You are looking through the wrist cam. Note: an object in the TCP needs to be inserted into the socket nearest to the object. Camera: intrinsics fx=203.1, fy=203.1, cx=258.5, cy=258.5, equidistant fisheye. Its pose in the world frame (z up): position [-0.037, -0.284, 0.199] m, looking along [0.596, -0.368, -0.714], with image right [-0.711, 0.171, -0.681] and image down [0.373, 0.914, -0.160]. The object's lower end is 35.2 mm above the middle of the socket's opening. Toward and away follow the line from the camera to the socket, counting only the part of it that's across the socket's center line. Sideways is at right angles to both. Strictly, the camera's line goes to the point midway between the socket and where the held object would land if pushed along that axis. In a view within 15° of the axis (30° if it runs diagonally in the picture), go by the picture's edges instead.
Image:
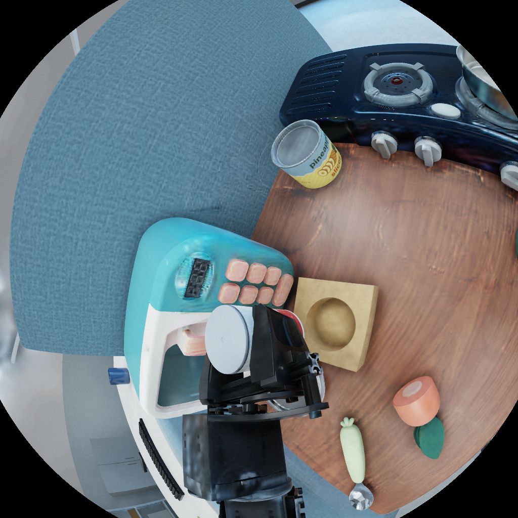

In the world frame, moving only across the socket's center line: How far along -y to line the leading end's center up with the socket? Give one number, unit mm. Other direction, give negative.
0.1

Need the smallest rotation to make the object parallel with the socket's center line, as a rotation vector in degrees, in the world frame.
[-4, -1, 0]

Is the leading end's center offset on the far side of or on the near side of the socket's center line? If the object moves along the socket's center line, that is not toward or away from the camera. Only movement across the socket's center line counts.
far side

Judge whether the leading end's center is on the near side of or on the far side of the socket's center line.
far side

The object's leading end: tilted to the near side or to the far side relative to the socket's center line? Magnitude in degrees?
near side, 1 degree

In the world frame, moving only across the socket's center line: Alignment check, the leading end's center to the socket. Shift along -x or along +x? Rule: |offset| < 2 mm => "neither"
-x

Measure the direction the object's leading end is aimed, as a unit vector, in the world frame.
[-0.02, 0.07, -1.00]

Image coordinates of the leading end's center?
[282, 335]

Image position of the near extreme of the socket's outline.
[354, 317]

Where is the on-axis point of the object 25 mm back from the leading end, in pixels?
[261, 337]

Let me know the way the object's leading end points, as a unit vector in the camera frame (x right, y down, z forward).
[0.71, 0.22, 0.67]

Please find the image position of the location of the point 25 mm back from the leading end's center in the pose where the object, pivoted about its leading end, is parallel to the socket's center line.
[262, 340]

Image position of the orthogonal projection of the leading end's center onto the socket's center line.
[310, 330]

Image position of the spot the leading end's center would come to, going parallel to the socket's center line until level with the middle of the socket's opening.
[304, 330]
